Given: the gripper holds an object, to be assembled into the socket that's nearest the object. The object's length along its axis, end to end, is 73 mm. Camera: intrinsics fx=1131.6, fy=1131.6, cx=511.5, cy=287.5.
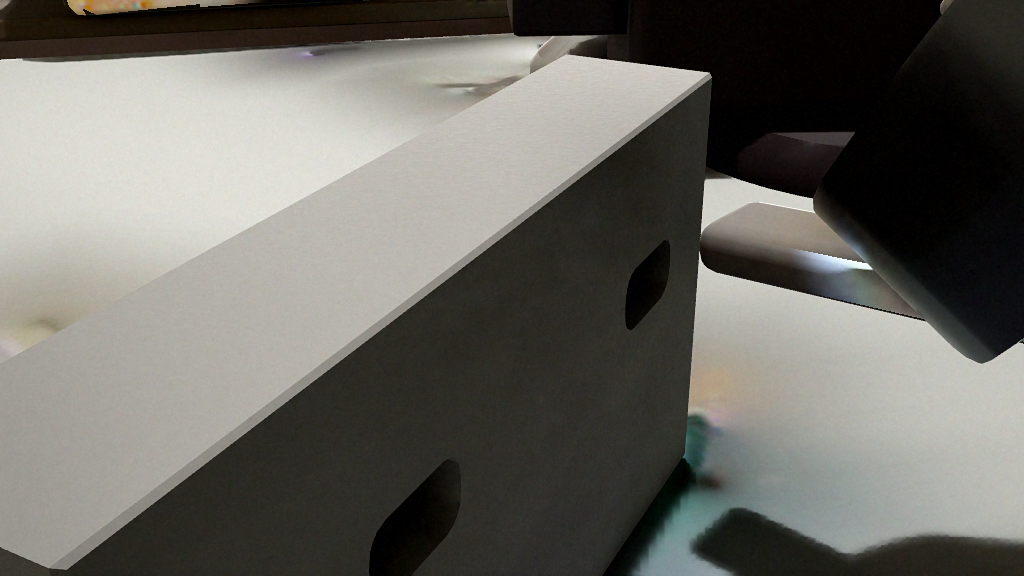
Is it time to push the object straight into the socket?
No. Swing the object's rear end 14° away from the camera, pivoting on its leading end. Shift the object 9.5 mm down in the image and 6.6 mm towards the camera. Then slide it straight in.
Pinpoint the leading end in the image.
[720, 232]
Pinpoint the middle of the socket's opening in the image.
[648, 284]
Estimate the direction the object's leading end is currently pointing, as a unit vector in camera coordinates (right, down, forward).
[-0.75, -0.21, 0.63]
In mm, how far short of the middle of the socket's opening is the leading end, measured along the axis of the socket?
7.1 mm
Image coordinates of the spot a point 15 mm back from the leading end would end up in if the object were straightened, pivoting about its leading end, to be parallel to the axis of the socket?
[820, 251]
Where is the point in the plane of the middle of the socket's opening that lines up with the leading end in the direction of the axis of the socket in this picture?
[675, 224]
